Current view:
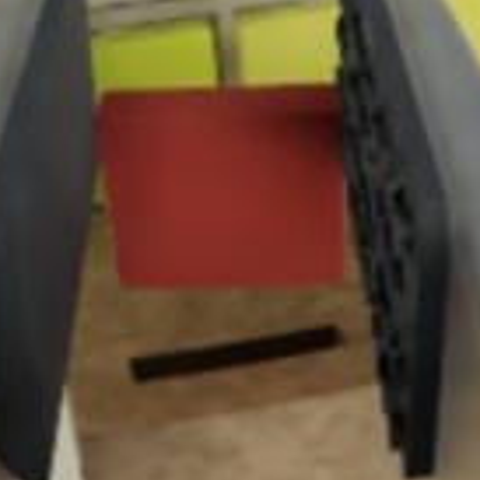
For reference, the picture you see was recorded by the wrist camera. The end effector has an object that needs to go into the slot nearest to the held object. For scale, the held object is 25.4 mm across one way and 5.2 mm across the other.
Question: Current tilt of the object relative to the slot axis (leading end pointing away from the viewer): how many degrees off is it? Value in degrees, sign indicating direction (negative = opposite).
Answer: 19
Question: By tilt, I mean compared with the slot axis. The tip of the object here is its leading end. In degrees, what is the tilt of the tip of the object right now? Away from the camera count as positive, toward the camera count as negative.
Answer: +19°
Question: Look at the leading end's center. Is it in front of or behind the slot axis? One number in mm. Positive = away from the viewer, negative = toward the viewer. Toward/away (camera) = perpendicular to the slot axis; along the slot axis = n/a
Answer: -4
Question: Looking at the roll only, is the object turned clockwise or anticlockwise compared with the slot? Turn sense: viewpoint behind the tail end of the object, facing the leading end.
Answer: clockwise
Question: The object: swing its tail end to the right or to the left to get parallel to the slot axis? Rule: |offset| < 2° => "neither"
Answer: neither
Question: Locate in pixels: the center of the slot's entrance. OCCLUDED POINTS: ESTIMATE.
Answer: (238, 353)
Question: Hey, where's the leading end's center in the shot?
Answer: (232, 273)
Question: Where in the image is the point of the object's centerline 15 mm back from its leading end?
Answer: (224, 177)
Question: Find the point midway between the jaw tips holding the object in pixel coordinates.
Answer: (215, 46)
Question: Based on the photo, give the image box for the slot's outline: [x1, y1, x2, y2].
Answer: [127, 323, 350, 383]
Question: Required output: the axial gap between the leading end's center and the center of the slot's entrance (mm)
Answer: 13
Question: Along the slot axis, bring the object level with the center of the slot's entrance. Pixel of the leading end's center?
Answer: (241, 369)
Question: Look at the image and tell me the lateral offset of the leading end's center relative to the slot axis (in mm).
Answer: 4
